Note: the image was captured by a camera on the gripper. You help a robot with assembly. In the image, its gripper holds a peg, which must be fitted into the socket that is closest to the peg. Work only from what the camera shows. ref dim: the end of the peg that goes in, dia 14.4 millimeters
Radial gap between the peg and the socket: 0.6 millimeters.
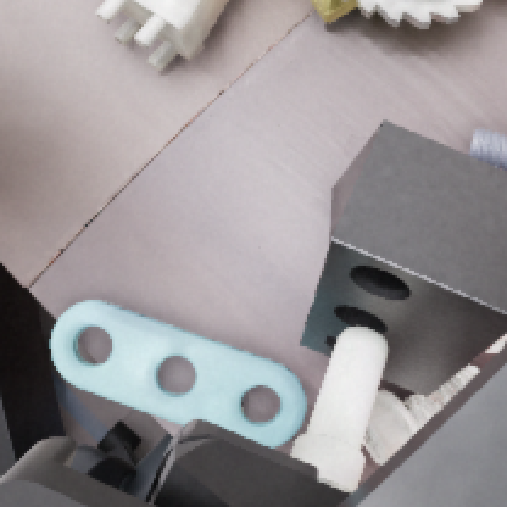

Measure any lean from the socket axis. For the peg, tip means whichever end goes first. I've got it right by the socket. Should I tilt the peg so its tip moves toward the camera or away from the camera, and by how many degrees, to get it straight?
Tip toward the camera, 13°
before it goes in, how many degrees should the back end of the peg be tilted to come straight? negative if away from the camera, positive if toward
-13°
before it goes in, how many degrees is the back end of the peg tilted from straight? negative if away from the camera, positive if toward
+13°
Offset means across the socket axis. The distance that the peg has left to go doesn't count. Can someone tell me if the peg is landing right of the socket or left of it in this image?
It's landing right of it.
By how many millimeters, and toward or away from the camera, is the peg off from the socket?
3.3 mm away from the camera.
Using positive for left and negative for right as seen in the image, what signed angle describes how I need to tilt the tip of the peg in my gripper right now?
-4°
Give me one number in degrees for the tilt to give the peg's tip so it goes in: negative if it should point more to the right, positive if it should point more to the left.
-4°
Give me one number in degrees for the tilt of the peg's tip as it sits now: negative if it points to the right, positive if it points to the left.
+4°
